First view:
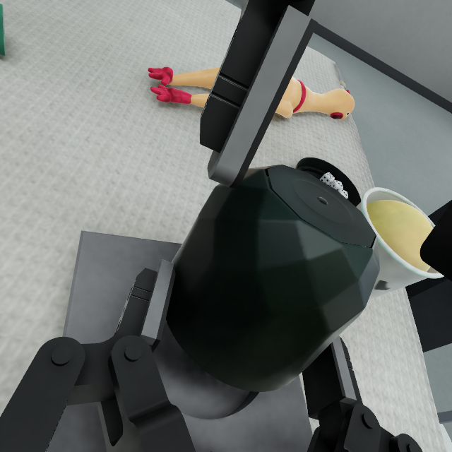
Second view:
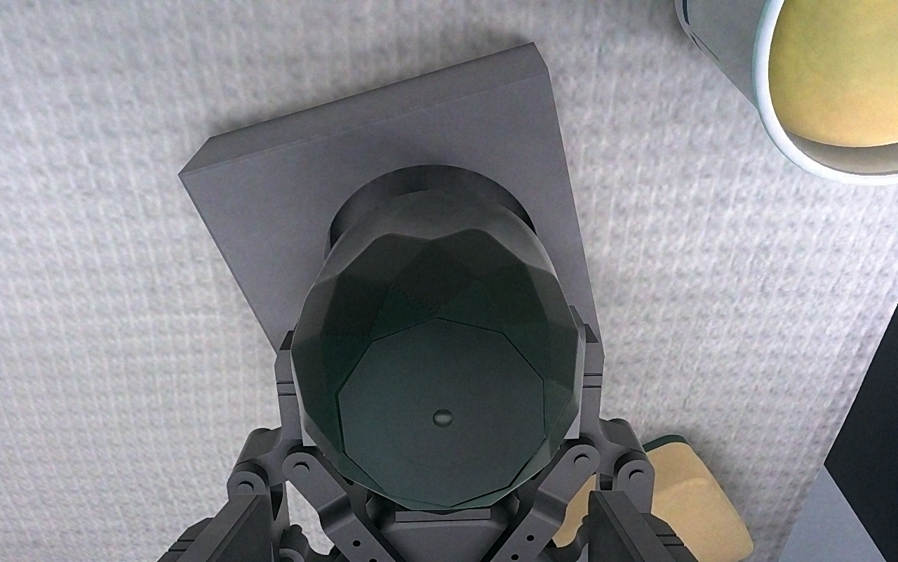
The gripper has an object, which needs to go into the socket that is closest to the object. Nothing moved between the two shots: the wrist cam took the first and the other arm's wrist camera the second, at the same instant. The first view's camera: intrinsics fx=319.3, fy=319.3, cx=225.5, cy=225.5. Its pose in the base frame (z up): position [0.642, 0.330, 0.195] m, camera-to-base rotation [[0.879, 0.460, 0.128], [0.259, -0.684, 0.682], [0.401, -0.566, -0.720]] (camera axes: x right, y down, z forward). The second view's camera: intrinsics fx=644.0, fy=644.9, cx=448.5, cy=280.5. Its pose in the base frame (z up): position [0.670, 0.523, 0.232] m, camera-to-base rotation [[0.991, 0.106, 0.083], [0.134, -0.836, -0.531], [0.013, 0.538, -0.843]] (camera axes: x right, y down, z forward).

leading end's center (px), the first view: (238, 308)
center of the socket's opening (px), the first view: (208, 335)
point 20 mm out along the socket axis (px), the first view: (223, 322)
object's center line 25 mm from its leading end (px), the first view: (264, 274)
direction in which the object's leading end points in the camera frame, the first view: [-0.43, 0.73, 0.53]
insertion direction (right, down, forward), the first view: [-0.40, 0.57, 0.72]
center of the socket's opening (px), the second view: (432, 265)
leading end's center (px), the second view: (438, 309)
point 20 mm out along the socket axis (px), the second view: (432, 297)
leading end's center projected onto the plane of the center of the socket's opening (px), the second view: (438, 258)
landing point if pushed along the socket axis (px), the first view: (213, 330)

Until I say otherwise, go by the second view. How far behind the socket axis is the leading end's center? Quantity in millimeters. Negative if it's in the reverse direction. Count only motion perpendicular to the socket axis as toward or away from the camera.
-3.2

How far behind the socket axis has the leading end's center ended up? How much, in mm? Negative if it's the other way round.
-3.2

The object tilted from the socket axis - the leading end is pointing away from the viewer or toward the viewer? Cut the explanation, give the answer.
away

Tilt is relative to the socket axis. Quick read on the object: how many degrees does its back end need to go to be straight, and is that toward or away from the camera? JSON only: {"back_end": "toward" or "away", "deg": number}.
{"back_end": "away", "deg": 14}
